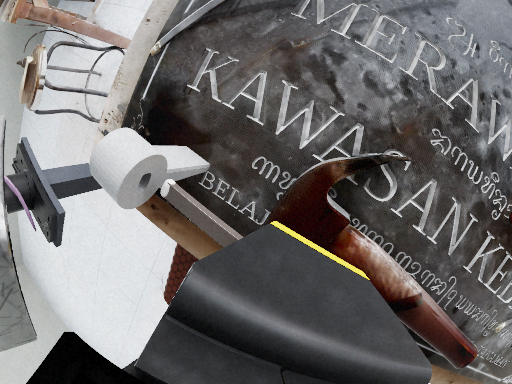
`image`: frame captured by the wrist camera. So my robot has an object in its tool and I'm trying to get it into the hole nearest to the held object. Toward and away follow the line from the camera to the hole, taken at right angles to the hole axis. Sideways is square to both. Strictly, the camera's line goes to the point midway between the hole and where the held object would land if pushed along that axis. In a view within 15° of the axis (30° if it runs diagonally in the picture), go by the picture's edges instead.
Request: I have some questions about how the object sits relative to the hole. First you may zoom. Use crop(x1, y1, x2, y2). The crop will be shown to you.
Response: crop(130, 140, 230, 240)
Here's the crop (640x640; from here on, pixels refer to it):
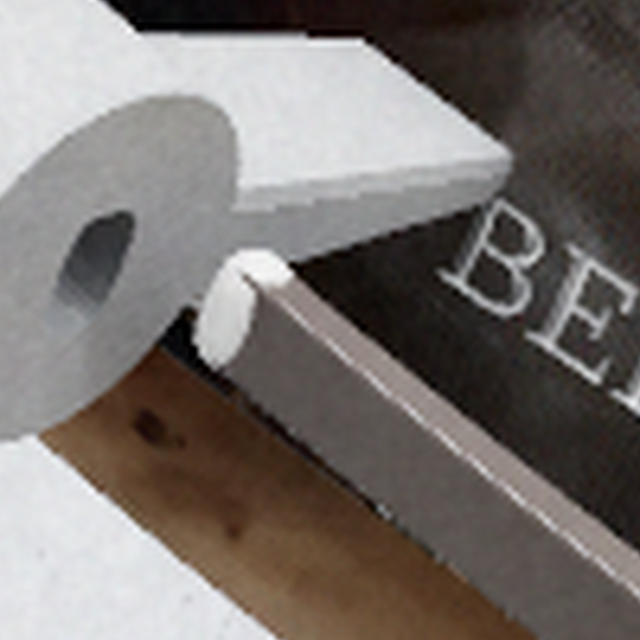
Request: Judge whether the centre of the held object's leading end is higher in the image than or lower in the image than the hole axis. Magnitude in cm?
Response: 0.6 cm higher
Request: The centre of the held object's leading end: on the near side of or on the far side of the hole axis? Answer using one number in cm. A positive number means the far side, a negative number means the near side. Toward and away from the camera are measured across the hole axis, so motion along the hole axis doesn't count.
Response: 0.2
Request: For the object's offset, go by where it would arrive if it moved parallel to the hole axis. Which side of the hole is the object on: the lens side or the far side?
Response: the far side
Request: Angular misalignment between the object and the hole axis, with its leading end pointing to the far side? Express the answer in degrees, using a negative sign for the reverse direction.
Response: 2
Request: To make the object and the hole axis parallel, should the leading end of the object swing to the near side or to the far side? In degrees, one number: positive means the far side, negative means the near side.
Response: -2
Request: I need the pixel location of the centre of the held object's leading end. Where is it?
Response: x=222, y=294
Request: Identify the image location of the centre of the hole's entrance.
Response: x=89, y=275
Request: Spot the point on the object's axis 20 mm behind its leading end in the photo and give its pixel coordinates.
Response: x=417, y=459
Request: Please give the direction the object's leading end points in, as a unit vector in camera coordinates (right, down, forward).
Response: [-0.80, -0.58, 0.16]
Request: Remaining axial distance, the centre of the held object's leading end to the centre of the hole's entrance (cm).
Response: 0.9 cm
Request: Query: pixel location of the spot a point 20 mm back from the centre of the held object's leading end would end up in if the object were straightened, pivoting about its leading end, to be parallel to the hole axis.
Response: x=419, y=461
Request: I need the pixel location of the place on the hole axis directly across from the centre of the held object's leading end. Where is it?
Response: x=163, y=344
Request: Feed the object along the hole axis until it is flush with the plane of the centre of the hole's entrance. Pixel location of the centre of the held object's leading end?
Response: x=148, y=228
